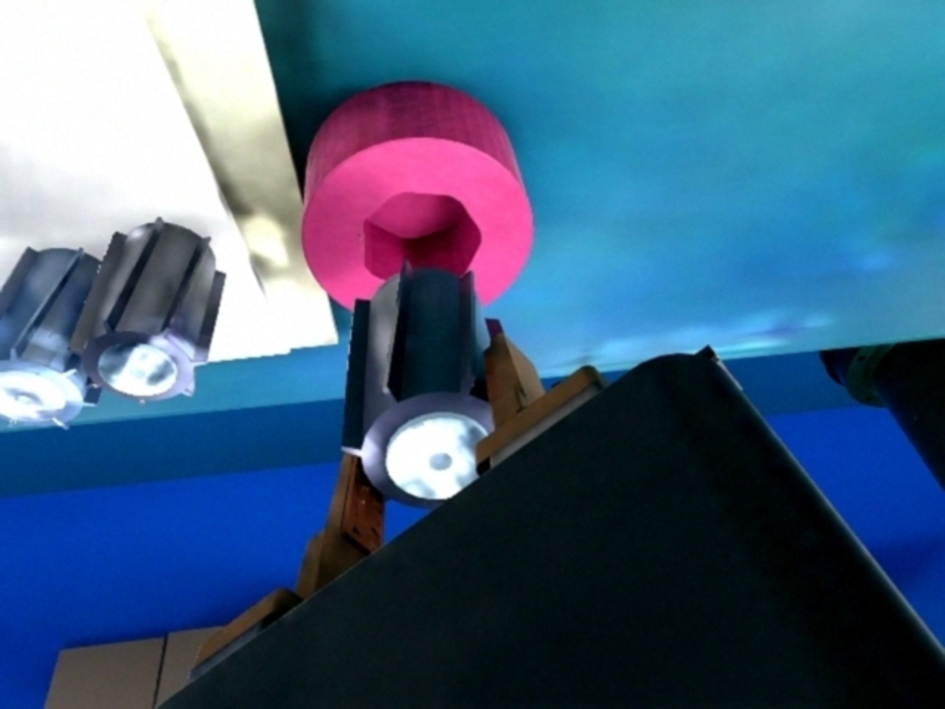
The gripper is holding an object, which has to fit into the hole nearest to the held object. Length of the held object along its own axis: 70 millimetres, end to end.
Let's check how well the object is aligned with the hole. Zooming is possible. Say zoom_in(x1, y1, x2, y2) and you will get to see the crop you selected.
zoom_in(80, 60, 670, 650)
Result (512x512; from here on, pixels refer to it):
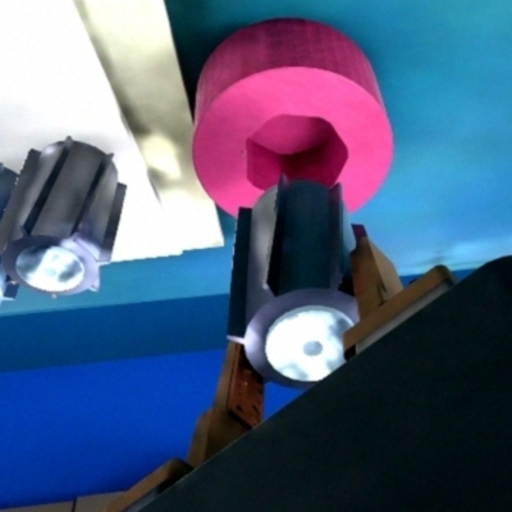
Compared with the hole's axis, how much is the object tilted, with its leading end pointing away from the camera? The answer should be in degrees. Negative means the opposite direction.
12.8
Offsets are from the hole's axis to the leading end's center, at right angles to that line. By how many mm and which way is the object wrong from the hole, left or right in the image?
1.3 mm left
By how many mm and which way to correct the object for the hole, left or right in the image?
1.3 mm right
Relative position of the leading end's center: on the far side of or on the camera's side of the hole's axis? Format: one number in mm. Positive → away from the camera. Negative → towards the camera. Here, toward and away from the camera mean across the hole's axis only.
-13.3
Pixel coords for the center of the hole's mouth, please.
(294, 159)
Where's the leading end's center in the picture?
(299, 225)
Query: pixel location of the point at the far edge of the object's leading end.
(303, 267)
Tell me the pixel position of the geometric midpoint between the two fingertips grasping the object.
(308, 305)
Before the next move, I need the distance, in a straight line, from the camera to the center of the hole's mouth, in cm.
28.8 cm
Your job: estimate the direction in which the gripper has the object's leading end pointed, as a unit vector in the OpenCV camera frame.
[-0.11, -0.55, 0.83]
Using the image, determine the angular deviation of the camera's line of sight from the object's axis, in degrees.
30.9
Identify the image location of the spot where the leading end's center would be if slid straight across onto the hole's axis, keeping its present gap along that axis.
(305, 249)
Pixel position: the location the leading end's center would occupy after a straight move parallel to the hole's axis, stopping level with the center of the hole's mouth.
(289, 136)
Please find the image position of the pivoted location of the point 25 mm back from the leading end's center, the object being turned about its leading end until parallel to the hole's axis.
(304, 273)
